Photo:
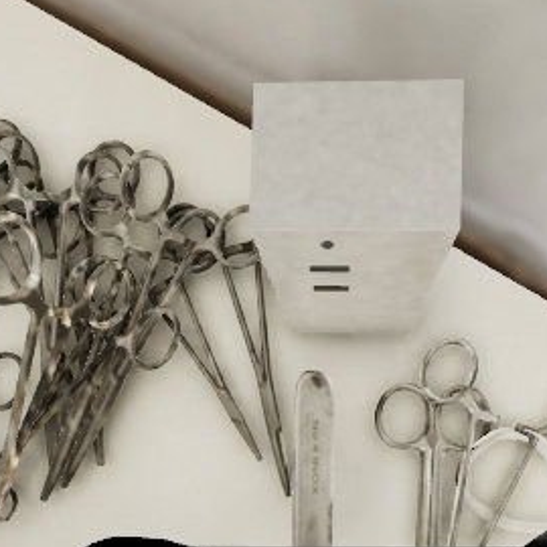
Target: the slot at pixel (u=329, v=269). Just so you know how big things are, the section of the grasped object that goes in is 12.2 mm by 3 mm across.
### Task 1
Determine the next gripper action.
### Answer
Tilt the grasped object's rear end 4° to the far side, pivoting on its leading end. Roll it 18° counterclockwise, as seen from its rear end. Shift the grasped object 0.0037 m right and 0.0026 m to the far side. Then slide it straight in.
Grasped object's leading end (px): (314, 372)
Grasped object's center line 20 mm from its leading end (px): (313, 435)
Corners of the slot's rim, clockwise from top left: (308, 265), (349, 265), (349, 272), (309, 272)
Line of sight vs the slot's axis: 62°
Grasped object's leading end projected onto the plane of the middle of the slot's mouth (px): (317, 264)
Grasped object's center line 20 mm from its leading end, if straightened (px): (312, 435)
